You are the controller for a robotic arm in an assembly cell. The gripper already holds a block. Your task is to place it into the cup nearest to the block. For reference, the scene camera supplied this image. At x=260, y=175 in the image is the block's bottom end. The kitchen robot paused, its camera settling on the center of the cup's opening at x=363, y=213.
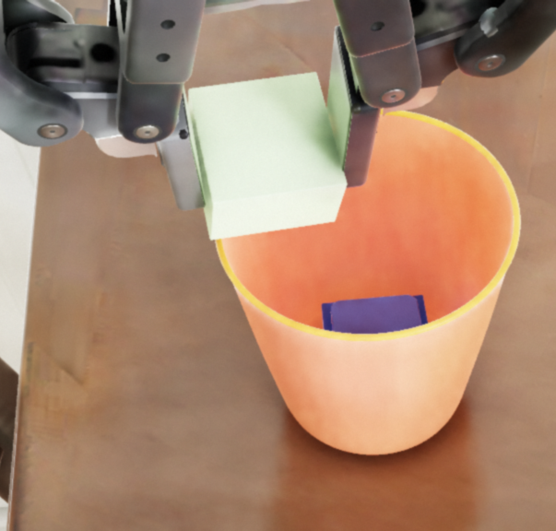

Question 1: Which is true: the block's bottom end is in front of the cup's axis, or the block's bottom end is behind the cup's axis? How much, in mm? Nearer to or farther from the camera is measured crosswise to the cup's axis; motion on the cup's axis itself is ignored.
Behind, 6 mm
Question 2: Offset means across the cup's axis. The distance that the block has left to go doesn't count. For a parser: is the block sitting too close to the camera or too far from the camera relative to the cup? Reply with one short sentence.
It is too far from the camera.
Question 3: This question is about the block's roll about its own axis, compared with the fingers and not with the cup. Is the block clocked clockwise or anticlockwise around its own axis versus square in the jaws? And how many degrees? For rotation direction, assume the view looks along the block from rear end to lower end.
Anticlockwise, 4°
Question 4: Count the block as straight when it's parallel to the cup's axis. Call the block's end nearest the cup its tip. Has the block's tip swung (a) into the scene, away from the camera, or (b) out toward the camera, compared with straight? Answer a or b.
a
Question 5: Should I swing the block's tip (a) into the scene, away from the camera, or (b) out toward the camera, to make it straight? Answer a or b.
b
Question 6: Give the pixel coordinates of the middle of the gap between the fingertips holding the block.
x=266, y=162
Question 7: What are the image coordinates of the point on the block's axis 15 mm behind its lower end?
x=265, y=144
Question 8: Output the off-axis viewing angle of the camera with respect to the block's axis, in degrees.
30°
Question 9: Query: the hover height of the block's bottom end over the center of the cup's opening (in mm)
12 mm
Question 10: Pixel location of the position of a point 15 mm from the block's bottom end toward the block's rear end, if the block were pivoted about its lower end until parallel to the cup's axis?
x=252, y=133
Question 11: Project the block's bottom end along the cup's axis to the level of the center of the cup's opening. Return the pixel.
x=265, y=207
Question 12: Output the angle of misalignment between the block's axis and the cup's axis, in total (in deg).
17°
